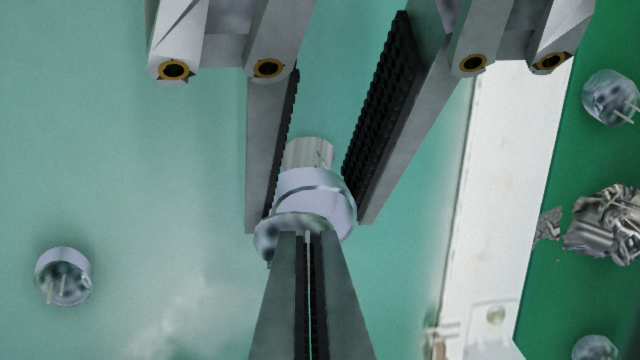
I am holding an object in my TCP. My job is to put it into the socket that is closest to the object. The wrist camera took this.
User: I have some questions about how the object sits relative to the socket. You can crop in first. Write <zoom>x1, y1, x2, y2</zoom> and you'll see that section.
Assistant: <zoom>160, 120, 390, 350</zoom>
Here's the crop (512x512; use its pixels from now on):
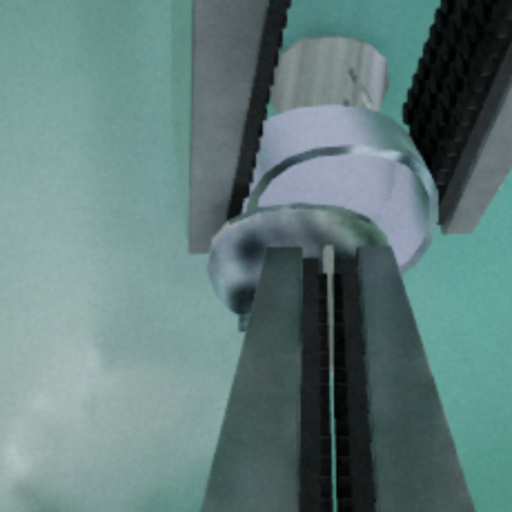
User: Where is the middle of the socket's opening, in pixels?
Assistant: (342, 219)
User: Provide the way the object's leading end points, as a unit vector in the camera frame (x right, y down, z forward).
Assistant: [-0.03, -0.58, 0.81]
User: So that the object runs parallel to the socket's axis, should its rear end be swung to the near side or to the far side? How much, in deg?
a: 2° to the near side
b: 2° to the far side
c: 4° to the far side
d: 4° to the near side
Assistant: d
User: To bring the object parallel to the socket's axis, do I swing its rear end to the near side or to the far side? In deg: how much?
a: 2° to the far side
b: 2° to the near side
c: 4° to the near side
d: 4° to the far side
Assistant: c
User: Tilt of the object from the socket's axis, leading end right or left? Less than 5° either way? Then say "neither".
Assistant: Right
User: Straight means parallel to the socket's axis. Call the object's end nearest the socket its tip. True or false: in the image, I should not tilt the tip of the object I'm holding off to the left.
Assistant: False
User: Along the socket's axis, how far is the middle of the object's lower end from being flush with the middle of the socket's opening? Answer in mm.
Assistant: 6.6 mm
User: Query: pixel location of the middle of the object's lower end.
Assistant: (300, 263)
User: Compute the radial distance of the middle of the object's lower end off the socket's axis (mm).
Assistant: 7.3 mm
